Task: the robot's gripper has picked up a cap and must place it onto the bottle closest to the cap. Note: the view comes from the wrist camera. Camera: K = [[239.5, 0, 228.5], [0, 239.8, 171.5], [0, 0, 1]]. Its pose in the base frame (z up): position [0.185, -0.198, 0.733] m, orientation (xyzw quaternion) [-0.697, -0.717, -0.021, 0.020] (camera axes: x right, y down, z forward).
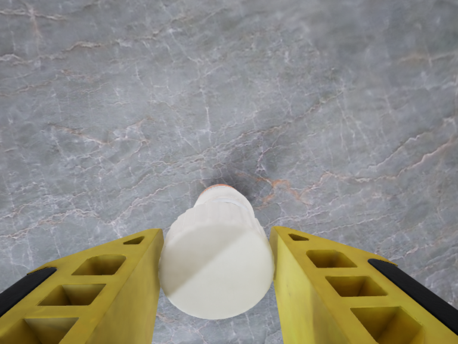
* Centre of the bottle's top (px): (224, 228)
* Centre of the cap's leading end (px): (216, 249)
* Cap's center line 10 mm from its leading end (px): (217, 264)
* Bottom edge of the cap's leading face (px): (216, 292)
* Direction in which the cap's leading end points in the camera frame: [-0.08, -0.26, 0.96]
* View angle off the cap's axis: 32.7°
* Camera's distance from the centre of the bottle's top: 14.5 cm

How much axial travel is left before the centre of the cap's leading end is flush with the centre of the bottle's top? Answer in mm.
Can't tell exactly when looking along the axis: probably 29 to 45 mm. A look from the side would settle it.
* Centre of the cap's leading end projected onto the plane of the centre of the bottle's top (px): (216, 225)
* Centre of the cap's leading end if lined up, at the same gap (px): (228, 253)
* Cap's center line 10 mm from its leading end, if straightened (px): (216, 258)

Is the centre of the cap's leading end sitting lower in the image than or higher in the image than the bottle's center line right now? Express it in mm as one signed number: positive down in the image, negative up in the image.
-1.7

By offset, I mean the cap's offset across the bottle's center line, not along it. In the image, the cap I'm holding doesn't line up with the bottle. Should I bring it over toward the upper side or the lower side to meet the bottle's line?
lower

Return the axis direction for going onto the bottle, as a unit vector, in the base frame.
[0.00, 0.00, -1.00]

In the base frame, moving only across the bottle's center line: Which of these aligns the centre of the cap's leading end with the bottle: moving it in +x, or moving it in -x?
+x

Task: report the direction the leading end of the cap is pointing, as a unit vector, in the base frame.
[-0.25, -0.03, -0.97]

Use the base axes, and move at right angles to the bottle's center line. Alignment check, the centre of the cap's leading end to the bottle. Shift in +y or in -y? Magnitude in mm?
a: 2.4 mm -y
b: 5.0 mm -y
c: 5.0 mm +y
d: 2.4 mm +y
c

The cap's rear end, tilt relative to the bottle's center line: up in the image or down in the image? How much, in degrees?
Down, 14.8°

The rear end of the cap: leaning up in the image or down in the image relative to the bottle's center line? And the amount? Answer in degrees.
Down, 14.8°

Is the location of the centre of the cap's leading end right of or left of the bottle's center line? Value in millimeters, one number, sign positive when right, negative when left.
-5.0

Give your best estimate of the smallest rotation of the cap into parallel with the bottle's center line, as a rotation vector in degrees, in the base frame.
[2, -15, 0]
